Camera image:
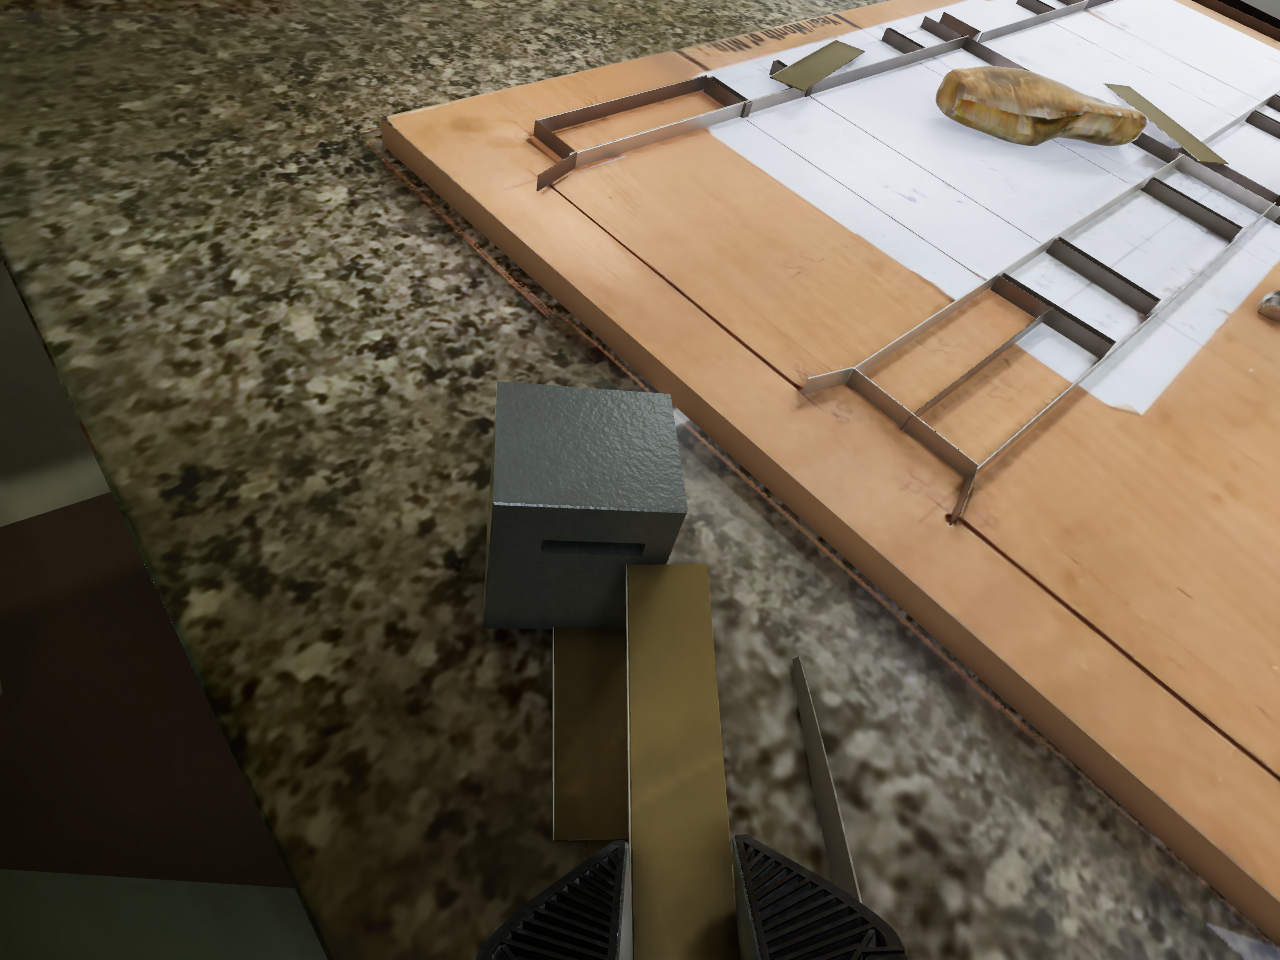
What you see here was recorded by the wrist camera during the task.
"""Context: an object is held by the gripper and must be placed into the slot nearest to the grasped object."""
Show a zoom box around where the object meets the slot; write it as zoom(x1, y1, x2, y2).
zoom(450, 500, 850, 900)
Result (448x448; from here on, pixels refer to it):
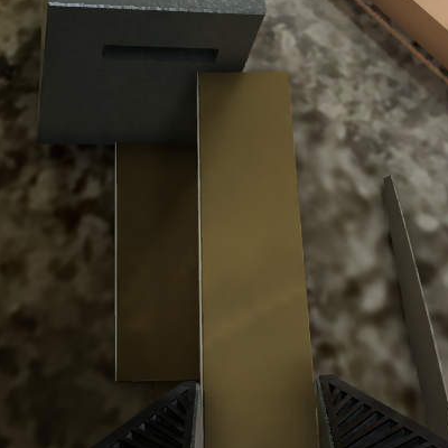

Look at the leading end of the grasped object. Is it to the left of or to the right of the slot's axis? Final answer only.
Right

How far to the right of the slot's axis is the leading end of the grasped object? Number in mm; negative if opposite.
+20.5

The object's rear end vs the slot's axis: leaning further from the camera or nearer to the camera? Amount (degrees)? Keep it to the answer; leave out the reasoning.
0°

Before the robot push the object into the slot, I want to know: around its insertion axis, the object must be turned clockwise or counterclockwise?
Clockwise

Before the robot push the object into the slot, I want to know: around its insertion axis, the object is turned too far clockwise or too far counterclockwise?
Too far counterclockwise

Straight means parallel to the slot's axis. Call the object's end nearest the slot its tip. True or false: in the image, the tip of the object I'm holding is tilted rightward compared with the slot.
True

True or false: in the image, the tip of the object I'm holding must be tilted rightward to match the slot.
False

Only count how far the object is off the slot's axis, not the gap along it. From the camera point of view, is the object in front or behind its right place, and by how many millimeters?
Behind, 9.5 mm
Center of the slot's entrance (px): [160, 54]
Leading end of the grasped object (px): [242, 72]
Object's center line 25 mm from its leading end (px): [246, 161]
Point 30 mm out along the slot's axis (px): [166, 162]
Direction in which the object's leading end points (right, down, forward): [-0.02, -0.79, 0.61]
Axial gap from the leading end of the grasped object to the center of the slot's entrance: 1.9 mm
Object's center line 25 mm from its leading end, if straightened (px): [252, 160]
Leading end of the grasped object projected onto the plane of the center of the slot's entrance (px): [241, 66]
